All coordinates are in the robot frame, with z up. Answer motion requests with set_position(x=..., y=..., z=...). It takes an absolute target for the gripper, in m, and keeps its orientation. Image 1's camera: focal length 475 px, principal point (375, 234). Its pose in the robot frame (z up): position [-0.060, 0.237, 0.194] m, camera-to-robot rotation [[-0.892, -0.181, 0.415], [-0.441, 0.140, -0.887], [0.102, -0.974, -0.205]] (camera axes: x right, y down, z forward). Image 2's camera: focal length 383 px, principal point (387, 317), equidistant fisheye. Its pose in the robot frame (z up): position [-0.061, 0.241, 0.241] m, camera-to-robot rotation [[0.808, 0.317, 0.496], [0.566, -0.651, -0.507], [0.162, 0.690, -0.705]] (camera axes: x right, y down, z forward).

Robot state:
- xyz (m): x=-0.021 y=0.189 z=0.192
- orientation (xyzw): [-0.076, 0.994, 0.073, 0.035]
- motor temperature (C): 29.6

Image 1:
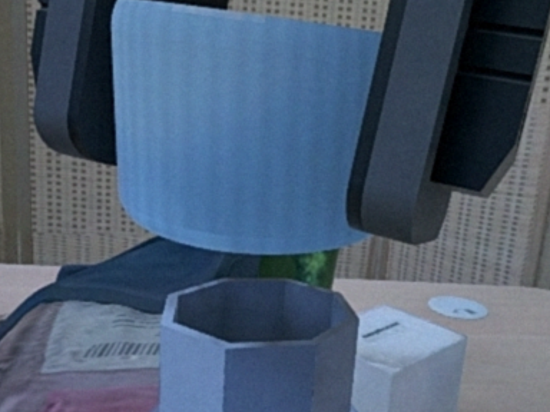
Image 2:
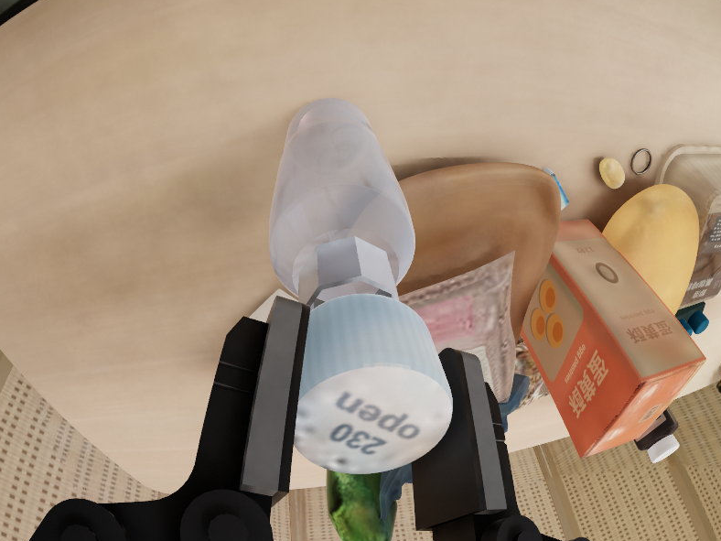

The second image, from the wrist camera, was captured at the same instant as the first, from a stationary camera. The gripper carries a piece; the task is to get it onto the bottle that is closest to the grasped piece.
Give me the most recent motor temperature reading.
29.6 C

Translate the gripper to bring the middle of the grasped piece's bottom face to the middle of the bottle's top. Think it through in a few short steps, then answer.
Now at x=-0.021 y=0.189 z=0.192
Move by x=0.002 y=-0.003 z=-0.016
x: -0.021 + 0.002 = -0.019
y: 0.189 - 0.003 = 0.186
z: 0.192 - 0.016 = 0.176
Answer: set_position(x=-0.019, y=0.186, z=0.176)

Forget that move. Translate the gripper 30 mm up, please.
set_position(x=-0.021, y=0.189, z=0.222)
